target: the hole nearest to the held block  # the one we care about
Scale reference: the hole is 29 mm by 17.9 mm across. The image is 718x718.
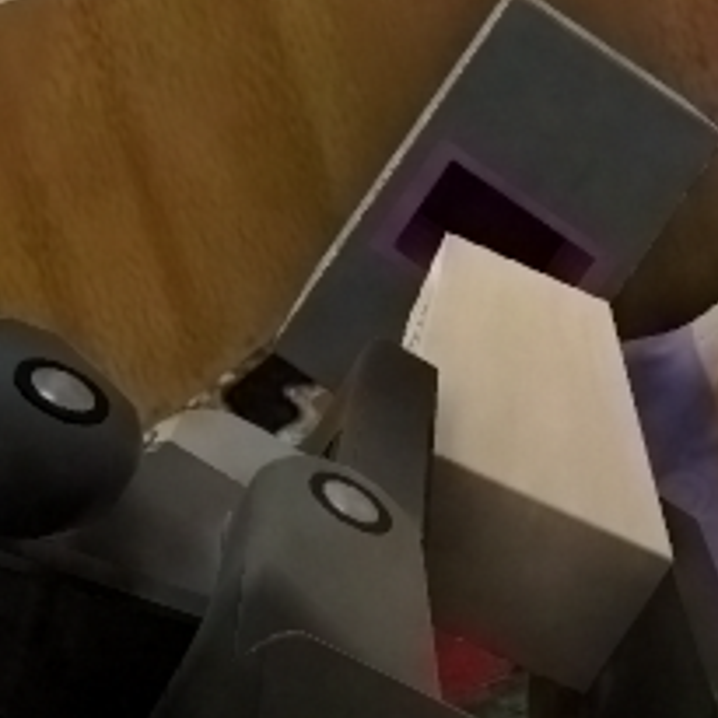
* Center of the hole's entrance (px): (493, 252)
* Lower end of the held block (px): (508, 311)
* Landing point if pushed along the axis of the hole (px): (508, 251)
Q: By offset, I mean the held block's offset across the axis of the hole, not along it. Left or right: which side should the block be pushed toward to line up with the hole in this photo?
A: left
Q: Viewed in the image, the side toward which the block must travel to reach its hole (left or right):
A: Left
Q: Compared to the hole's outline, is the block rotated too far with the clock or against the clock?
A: against
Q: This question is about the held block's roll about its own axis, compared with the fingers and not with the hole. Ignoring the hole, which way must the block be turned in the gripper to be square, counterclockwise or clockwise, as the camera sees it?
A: It must be turned clockwise in the gripper.
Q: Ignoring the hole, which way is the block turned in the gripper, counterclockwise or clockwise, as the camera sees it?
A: It's turned counterclockwise in the gripper.
